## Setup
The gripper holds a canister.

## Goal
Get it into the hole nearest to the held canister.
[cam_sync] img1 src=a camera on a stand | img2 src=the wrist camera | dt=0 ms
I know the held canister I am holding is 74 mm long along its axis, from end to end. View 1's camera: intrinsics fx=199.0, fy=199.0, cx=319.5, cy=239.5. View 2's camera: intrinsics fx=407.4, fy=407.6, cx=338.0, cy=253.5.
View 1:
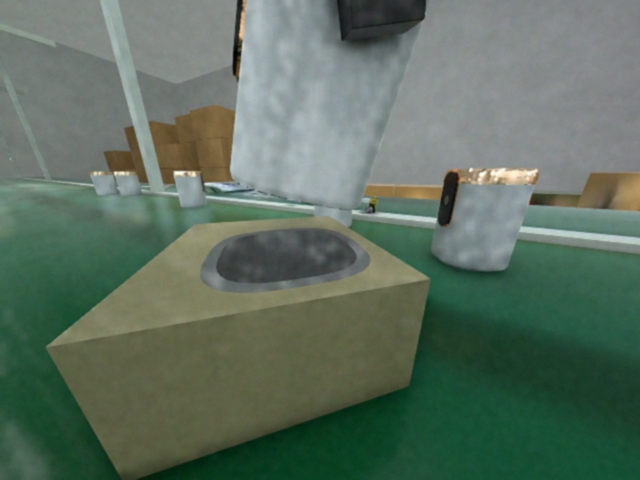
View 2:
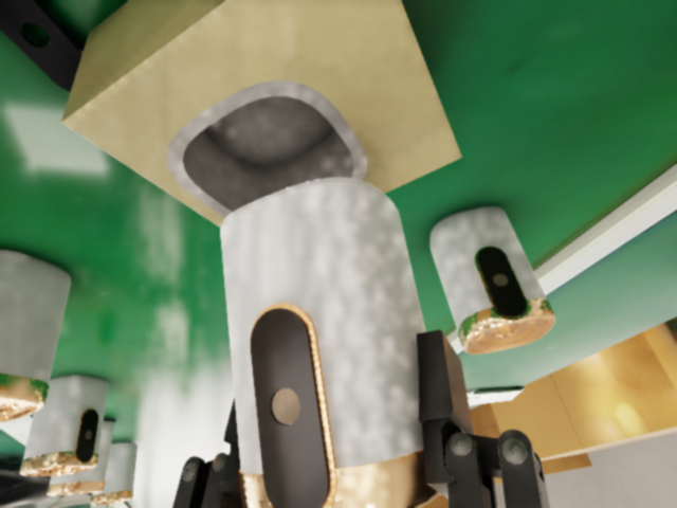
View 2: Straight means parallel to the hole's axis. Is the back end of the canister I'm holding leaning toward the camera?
No.

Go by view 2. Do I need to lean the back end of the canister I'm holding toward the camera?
Yes.

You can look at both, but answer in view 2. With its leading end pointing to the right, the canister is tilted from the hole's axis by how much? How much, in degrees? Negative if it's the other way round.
-1

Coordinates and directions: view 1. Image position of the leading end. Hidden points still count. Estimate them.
x=295, y=189

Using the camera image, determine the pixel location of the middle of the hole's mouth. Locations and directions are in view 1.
x=287, y=248

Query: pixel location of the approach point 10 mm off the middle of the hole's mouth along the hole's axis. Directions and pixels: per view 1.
x=286, y=224

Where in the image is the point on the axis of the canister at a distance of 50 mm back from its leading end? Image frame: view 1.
x=328, y=36

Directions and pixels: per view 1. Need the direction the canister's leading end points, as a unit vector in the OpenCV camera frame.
[-0.26, 0.90, 0.35]

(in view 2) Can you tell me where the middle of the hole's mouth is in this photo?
x=272, y=168

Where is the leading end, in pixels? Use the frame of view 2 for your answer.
x=312, y=218

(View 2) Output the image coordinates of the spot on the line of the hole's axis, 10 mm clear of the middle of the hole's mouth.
x=275, y=191

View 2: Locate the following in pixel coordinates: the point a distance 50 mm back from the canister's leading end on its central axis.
x=340, y=389

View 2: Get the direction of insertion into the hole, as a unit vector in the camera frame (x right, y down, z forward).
[-0.16, -0.83, 0.53]

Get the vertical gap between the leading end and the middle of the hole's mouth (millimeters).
22 mm

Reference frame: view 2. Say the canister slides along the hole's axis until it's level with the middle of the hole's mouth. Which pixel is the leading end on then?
x=304, y=166

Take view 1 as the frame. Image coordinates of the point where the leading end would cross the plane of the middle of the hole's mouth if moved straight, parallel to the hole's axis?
x=297, y=240

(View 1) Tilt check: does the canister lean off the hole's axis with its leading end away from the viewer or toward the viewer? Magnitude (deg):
Away, 5°

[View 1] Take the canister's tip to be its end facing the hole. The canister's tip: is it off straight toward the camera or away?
Away, by 5°.
